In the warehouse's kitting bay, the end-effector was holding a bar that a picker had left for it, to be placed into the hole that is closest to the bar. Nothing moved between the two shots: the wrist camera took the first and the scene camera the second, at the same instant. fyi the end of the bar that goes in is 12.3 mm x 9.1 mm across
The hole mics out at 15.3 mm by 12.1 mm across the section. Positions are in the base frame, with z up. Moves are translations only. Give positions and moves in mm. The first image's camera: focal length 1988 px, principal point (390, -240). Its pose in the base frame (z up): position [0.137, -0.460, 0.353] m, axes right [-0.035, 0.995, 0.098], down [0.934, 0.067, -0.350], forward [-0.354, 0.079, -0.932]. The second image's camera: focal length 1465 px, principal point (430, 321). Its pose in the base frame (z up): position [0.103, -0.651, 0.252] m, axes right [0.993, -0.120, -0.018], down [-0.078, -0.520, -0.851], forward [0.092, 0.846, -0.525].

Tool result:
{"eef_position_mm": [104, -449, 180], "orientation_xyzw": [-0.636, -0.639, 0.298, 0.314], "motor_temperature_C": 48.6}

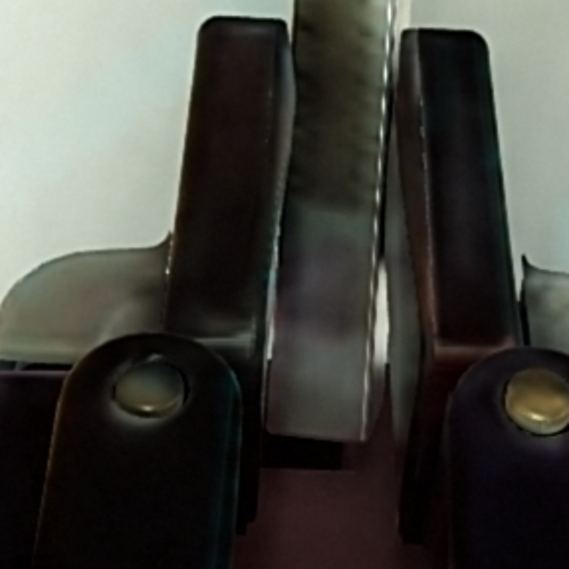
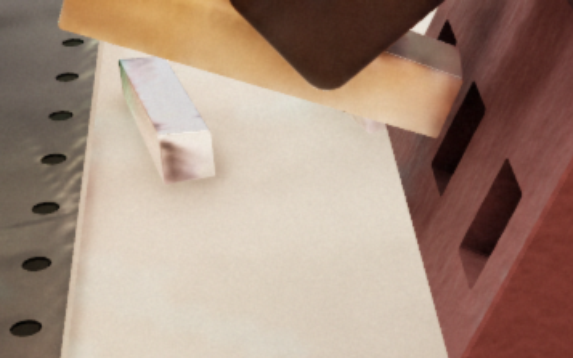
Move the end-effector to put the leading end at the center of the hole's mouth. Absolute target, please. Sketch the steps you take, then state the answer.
Now at [104, -449, 180]
Move by [1, -3, -6]
x: 104 + 1 = 105
y: -449 - 3 = -452
z: 180 - 6 = 174
Answer: [105, -452, 174]

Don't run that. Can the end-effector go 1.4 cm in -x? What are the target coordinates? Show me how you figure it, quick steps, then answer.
Now at [104, -449, 180]
Move by [-14, 0, 0]
x: 104 - 14 = 90
y: -449 + 0 = -449
z: 180 + 0 = 180
Answer: [90, -449, 180]
